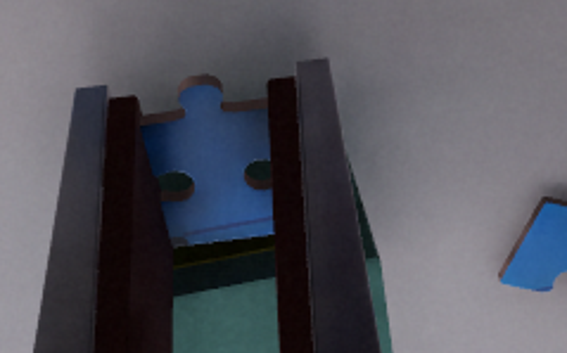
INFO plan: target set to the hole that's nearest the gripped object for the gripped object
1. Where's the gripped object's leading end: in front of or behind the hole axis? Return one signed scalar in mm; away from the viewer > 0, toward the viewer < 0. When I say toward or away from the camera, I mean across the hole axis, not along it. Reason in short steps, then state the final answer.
Leading end at x=232, y=234, hole at x=227, y=243
Gap along the axis ≈ 4.8 mm
Pushed straight in, it lands at x=238, y=266
Its miss has a component of 25.5 px toward the viewer
Scale that way ≈ 5.5 px/mm
Offset = 25.5 / 5.5 = 4.6 mm
So: -4.6
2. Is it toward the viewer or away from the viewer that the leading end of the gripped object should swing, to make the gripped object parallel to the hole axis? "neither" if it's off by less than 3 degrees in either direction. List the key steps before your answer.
If it were straight, the gripped object would be seen about 51° from end-on
It's seen about 40° from end-on
Its rear end leans 51 - 40 = 11° toward the viewer, so its leading end points away from the viewer
So: Toward
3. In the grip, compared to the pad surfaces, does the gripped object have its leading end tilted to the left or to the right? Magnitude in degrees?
0 degrees
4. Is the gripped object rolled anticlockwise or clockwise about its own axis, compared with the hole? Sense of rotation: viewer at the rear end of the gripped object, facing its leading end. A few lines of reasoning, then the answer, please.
Across its leading end, its midline runs from x=166, y=243 to x=298, y=226
Matched to the hole, that would run from x=167, y=248 to x=297, y=221
So it's rolled about 6° clockwise
So: Clockwise
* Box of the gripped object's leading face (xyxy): [166, 221, 298, 248]
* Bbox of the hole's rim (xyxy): [150, 216, 306, 270]
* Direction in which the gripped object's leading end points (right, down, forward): [0.19, 0.64, 0.75]
